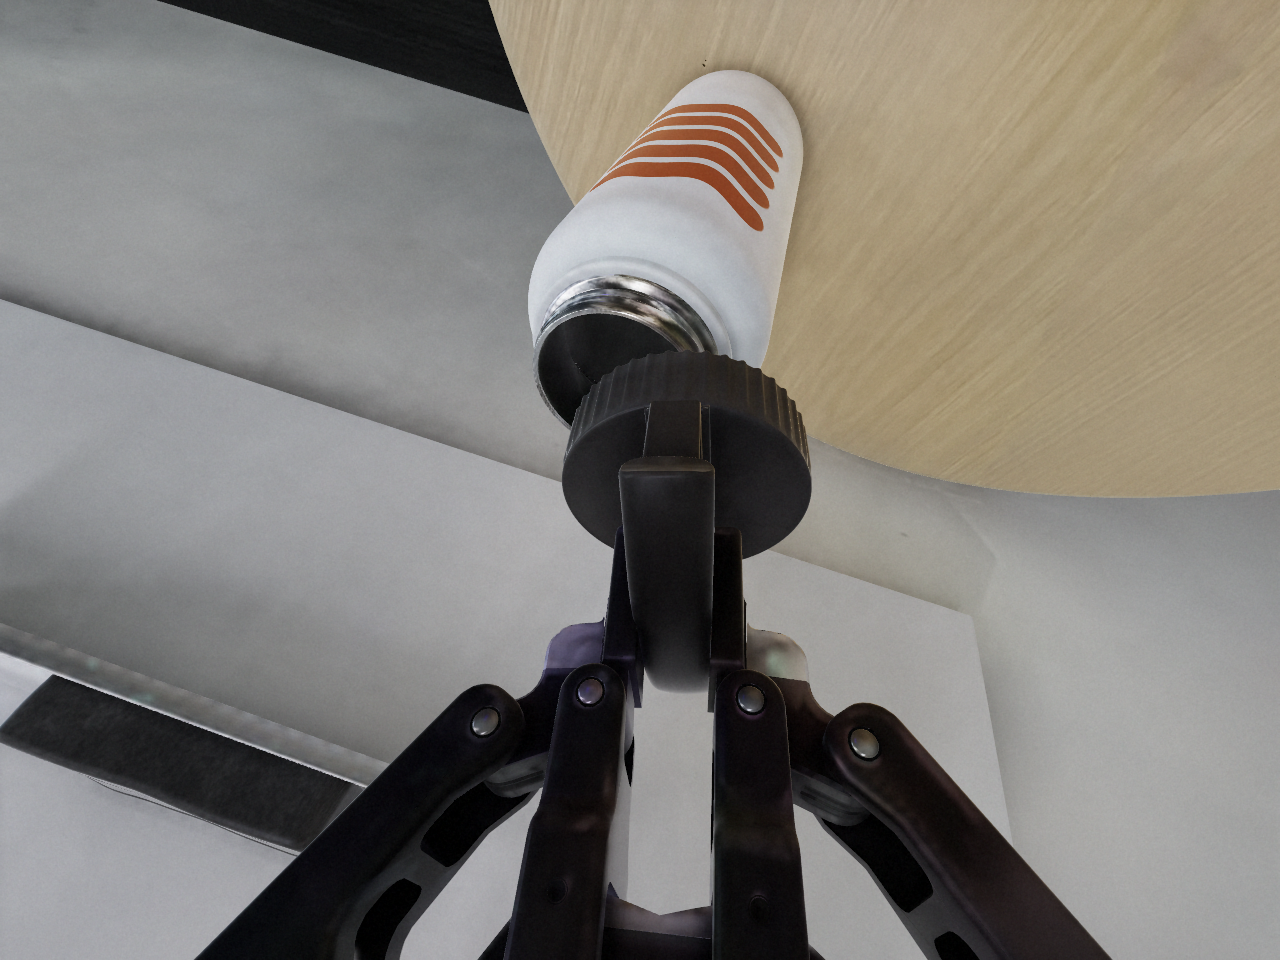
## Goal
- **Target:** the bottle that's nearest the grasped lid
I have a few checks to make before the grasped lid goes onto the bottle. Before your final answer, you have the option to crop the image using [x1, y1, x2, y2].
[430, 90, 1050, 710]
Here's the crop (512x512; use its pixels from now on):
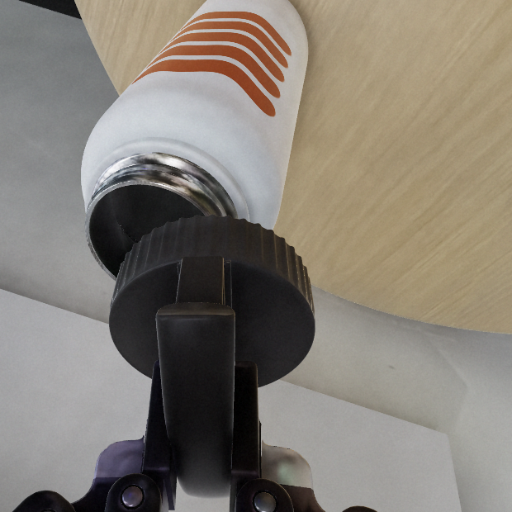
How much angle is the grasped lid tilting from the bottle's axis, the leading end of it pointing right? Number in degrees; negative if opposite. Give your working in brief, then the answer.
Leading end at (211, 294)
50 mm back along its center line: (205, 416)
If it were straight, that would be at (176, 411)
The difference has a component of 28.5 px right
At about 3.47 px/mm, that's 28.5 / 3.47 = 8.2 mm
Its back end leans asin(8.2 / 50) = 9° that way, so its leading end points left
Answer: -9
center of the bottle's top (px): (152, 247)
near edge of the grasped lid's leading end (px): (248, 218)
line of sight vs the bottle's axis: 42°
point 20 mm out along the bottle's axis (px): (136, 281)
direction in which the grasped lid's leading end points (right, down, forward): [0.09, -0.74, 0.67]
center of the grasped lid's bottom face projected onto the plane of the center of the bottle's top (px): (220, 266)
